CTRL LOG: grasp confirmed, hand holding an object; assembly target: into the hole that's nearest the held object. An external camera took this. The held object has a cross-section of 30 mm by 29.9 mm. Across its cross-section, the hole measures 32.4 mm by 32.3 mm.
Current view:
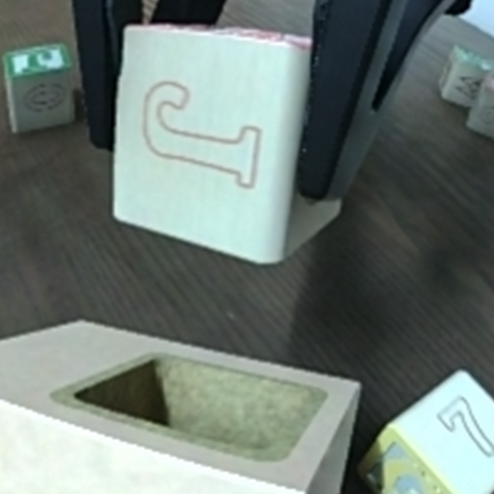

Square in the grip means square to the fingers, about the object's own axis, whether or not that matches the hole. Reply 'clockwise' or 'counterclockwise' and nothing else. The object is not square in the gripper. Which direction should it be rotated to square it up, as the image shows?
counterclockwise
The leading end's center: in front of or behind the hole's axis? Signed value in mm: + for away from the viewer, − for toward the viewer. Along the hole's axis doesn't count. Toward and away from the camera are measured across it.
6.7
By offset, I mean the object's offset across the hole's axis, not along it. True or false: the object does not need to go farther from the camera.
True
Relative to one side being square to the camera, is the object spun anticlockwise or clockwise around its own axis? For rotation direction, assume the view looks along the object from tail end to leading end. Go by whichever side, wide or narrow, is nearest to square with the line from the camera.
clockwise
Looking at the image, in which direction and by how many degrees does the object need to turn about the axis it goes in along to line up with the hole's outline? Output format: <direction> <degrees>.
counterclockwise 6
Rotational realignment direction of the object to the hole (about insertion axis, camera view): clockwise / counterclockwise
counterclockwise
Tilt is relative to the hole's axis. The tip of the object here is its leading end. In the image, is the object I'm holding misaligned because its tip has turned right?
Yes
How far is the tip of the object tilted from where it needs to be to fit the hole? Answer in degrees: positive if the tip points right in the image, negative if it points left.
+3°
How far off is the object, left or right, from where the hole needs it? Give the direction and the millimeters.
1.1 mm right
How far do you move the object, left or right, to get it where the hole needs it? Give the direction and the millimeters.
1.1 mm left
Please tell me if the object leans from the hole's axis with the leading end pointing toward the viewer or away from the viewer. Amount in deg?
away, 21 deg
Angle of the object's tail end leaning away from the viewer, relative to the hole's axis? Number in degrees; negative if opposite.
-21
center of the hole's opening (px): [201, 394]
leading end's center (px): [232, 212]
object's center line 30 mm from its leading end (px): [254, 34]
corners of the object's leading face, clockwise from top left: [106, 217], [204, 174], [342, 212], [274, 270]
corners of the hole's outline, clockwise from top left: [64, 396], [160, 355], [314, 391], [266, 454]
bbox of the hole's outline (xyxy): [64, 355, 314, 454]
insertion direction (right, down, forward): [-0.16, 0.97, 0.19]
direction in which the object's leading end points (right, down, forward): [-0.15, 0.83, 0.54]
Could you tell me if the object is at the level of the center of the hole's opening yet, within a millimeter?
no
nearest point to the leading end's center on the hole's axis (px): [225, 211]
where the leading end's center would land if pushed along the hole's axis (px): [209, 383]
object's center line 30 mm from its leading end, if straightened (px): [260, 45]
